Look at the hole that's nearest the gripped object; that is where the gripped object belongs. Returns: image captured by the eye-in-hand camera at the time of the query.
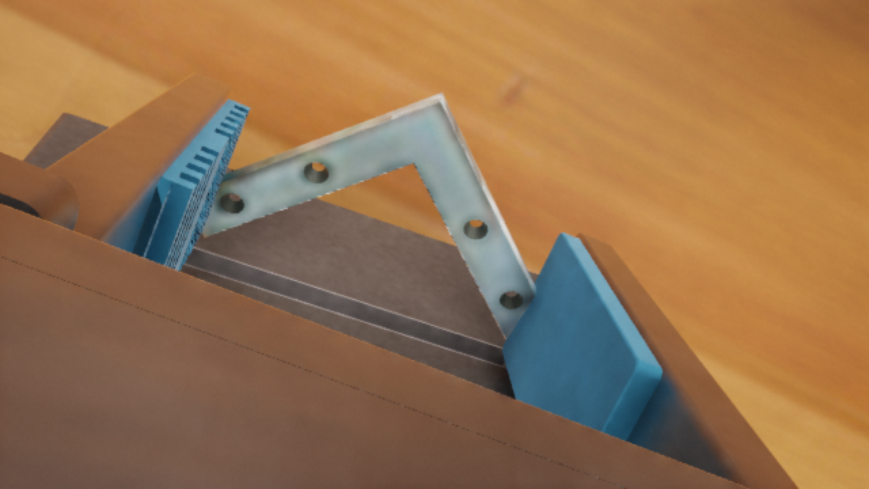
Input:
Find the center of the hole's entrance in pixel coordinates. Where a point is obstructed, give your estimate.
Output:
[352, 308]
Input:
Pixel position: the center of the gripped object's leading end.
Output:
[359, 286]
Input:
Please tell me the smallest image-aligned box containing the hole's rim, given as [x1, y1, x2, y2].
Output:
[180, 246, 511, 368]
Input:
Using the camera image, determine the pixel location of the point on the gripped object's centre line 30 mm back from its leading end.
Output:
[428, 127]
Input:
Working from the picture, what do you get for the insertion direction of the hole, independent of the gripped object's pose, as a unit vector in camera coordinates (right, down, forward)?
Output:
[-0.36, 0.79, 0.50]
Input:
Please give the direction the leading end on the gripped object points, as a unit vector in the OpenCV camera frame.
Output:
[-0.35, 0.74, 0.57]
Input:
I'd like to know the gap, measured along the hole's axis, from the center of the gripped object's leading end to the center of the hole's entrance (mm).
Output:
4.3 mm
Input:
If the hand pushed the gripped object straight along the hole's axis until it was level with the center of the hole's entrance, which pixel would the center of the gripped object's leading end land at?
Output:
[350, 308]
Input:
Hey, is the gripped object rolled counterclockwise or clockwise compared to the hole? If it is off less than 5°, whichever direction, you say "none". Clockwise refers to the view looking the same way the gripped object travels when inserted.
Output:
none
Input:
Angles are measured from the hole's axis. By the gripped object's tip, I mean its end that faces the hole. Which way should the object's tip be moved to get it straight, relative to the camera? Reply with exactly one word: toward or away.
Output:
toward
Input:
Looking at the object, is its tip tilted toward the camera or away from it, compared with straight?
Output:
away
